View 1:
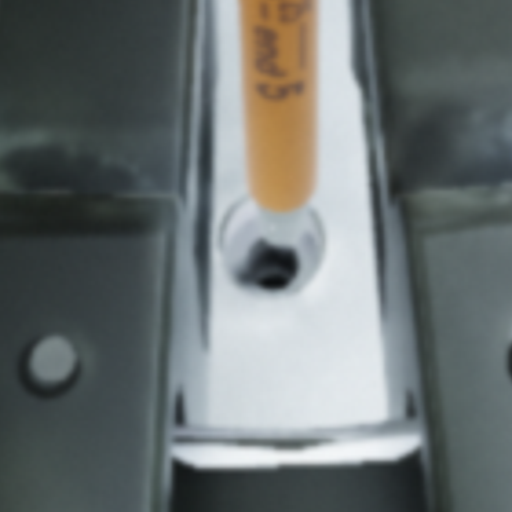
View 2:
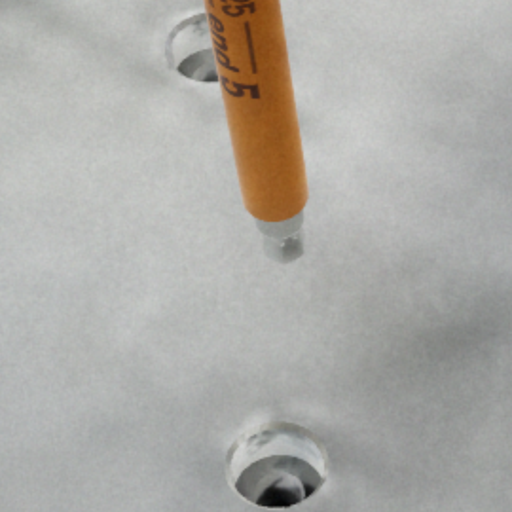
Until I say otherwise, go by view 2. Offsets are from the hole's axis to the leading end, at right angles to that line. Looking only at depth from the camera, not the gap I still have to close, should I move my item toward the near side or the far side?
Toward the near side.

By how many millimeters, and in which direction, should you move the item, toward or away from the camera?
9.4 mm toward the camera

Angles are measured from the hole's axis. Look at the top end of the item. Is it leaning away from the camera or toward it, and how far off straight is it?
Toward the camera, 4 degrees

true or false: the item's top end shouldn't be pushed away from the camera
false

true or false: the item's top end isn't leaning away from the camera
true

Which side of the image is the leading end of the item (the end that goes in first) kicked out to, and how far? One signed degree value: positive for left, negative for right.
-3°

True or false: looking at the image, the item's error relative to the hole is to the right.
True

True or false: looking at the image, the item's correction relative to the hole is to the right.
False

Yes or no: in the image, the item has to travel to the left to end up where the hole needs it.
Yes
